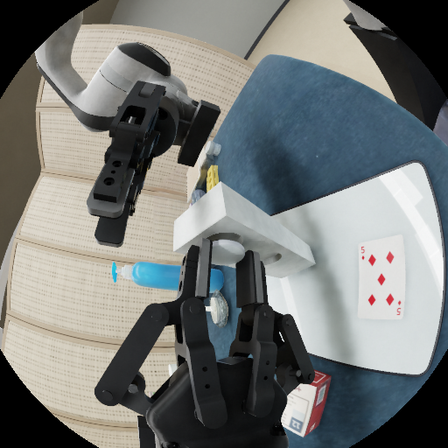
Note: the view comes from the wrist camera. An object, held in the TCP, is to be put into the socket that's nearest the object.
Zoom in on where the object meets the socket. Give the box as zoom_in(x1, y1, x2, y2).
zoom_in(170, 210, 270, 310)
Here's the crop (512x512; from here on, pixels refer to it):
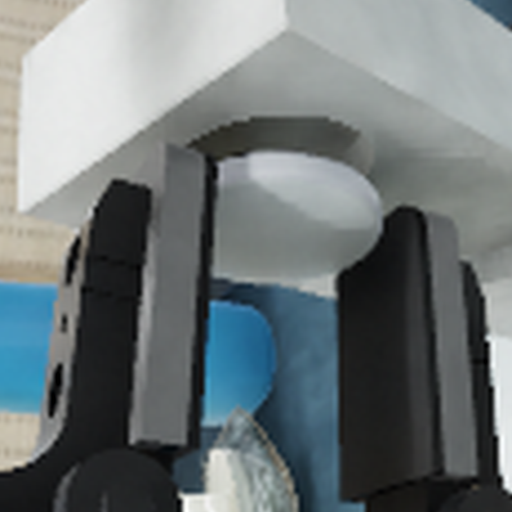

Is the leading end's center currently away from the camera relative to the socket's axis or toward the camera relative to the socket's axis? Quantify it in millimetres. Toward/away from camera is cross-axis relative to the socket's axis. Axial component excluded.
2 mm toward

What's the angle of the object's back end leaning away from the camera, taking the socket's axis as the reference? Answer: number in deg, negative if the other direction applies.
-5

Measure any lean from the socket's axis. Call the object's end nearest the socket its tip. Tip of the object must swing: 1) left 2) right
1

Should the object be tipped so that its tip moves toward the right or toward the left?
Its tip should move toward the left.

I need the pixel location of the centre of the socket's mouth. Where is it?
[269, 172]

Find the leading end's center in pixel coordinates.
[272, 187]

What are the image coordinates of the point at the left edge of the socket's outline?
[164, 186]

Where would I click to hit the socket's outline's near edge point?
[261, 117]

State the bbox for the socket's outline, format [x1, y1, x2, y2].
[163, 115, 373, 219]

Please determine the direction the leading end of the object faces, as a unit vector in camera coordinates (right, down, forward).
[-0.03, -0.77, 0.64]

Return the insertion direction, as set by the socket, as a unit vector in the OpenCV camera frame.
[-0.12, -0.82, 0.56]

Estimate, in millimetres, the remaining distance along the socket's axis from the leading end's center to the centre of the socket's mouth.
3 mm

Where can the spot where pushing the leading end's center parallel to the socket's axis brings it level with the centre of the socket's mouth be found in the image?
[269, 167]

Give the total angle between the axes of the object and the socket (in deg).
7
